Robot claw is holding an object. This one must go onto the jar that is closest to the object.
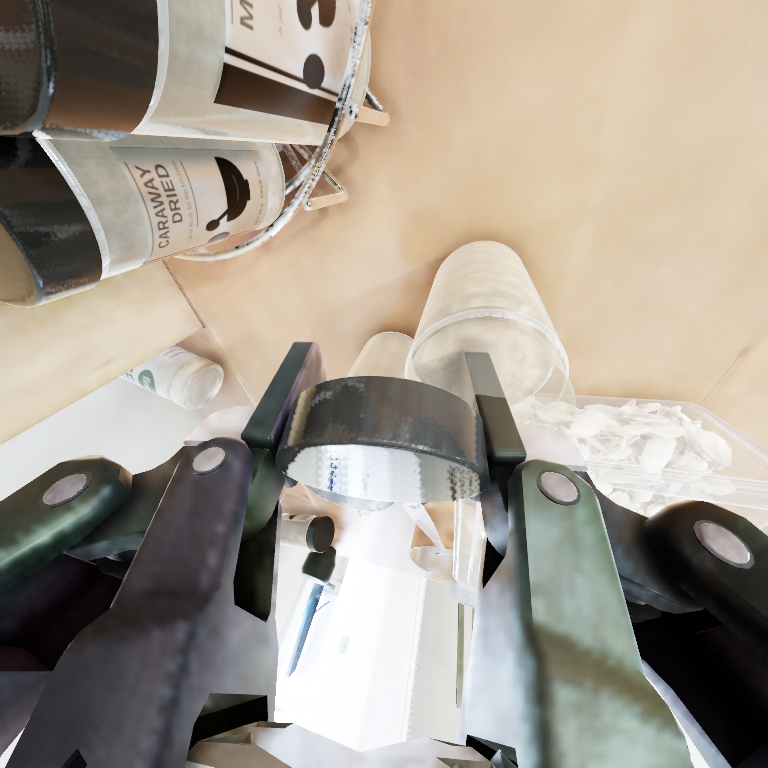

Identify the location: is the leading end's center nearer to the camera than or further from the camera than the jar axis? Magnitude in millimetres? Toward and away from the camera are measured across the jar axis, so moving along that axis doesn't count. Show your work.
Leading end at [385, 429], jar at [479, 413]
Gap along the axis ≈ 8.8 mm
Pushed straight on, it lands at [394, 404]
Its miss has a component of 6.4 px further from the camera
Scale that way ≈ 2.79 px/mm
Offset = 6.4 / 2.79 = 2.3 mm
Answer: 2.3 mm further
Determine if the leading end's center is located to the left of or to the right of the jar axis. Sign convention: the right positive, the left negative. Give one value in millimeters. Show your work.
Leading end at [385, 429], jar at [479, 413]
Gap along the axis ≈ 8.8 mm
Pushed straight on, it lands at [394, 404]
Its miss has a component of 85.6 px to the left
Scale that way ≈ 4.0 px/mm
Offset = 85.6 / 4.0 = 21.4 mm
Answer: -21.4
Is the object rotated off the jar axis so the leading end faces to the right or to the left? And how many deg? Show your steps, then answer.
Leading end at [385, 429]
10 mm back along its center line: [381, 470]
If it were straight, that would be at [373, 464]
The difference has a component of 7.3 px to the right
At about 4.54 px/mm, that's 7.3 / 4.54 = 1.6 mm
Its back end leans asin(1.6 / 10) = 9° that way, so its leading end points to the left
Answer: 9 degrees left
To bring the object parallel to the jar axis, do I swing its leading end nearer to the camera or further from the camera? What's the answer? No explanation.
further
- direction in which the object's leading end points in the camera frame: [0.10, -0.83, 0.56]
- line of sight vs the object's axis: 66 degrees
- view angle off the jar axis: 45 degrees
